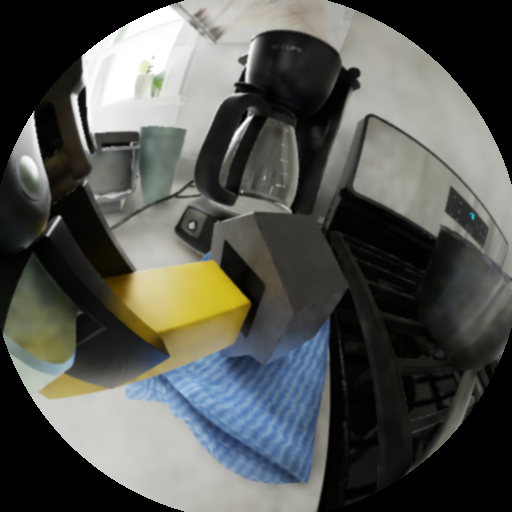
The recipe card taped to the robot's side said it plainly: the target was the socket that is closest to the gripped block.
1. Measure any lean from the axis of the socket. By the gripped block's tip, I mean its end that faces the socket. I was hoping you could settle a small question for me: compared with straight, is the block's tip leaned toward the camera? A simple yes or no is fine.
No

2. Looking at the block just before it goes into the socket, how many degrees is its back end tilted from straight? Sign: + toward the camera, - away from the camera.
+9°
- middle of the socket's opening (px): (234, 289)

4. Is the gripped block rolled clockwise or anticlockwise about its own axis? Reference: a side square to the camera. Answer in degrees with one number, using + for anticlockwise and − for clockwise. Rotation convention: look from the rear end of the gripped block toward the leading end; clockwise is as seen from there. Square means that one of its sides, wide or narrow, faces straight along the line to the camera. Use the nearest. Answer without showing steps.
35

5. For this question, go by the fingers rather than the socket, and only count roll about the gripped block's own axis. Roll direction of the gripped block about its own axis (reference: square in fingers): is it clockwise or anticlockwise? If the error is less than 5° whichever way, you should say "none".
none
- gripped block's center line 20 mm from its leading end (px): (179, 316)
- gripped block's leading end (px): (223, 303)
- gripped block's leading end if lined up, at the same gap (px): (222, 292)
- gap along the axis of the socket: 5.9 mm
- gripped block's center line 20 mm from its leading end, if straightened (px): (177, 313)
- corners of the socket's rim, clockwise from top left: (224, 238), (266, 285), (246, 339), (216, 292)

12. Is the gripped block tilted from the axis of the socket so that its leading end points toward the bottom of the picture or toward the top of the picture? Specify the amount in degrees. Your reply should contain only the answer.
3° up

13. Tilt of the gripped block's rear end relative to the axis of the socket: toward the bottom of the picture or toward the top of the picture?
down
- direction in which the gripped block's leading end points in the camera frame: [0.72, -0.11, 0.69]
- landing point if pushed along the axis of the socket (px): (236, 299)
